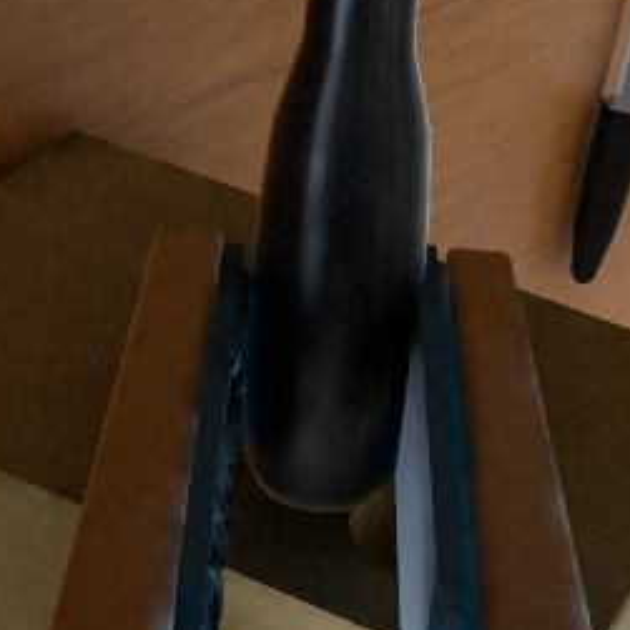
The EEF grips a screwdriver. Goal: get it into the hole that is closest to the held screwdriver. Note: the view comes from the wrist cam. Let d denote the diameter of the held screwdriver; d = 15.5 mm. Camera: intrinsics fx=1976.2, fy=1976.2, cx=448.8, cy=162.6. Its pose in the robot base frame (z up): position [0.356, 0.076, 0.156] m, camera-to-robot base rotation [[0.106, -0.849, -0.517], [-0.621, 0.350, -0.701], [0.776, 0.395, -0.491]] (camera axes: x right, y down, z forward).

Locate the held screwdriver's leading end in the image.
[319, 488]

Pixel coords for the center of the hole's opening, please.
[435, 526]

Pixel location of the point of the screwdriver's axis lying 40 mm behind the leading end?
[354, 88]

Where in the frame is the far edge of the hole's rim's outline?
[440, 470]

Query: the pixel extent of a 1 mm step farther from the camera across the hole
7.1

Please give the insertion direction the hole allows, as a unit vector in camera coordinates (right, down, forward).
[-0.11, 0.85, 0.52]

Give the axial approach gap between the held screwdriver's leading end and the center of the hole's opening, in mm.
3 mm

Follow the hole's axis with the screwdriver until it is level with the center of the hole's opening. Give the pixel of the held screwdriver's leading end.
[317, 511]

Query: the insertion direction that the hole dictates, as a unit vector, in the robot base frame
[-1.00, 0.00, 0.00]

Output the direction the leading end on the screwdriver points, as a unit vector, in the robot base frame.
[-0.99, 0.13, 0.10]

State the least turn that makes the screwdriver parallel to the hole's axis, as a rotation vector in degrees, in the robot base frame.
[0, -6, 7]

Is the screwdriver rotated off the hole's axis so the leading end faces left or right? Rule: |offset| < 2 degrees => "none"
none

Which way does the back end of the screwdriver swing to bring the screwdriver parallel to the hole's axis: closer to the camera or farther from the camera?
closer

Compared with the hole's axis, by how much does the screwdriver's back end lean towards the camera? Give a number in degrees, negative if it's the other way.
-9

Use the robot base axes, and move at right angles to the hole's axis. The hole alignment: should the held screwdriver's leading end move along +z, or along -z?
+z

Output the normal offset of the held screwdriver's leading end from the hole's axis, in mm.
11 mm
